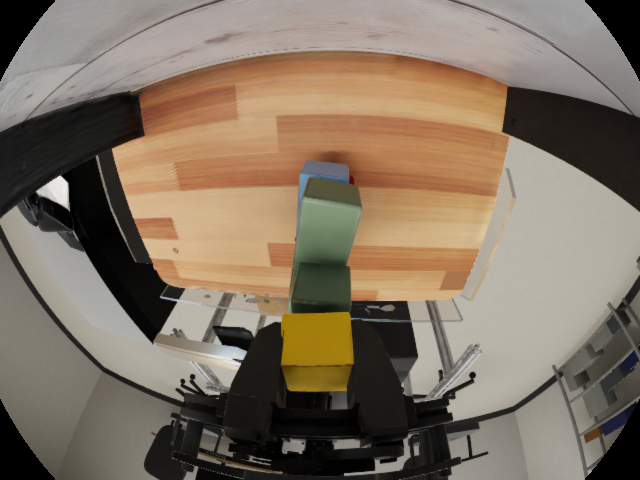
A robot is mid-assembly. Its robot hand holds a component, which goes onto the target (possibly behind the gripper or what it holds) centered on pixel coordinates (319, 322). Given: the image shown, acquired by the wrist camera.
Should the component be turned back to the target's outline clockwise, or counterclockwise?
clockwise
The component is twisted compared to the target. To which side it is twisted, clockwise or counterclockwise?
Counterclockwise
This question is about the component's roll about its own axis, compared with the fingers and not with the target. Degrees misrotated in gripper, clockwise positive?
-4°
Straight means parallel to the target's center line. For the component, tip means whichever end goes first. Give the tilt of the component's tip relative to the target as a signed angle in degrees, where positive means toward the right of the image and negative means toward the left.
-4°
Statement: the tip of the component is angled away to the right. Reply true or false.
false
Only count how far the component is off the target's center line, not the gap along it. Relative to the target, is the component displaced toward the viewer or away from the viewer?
Toward the viewer
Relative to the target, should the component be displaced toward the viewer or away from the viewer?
Away from the viewer
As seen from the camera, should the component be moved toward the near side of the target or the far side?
far
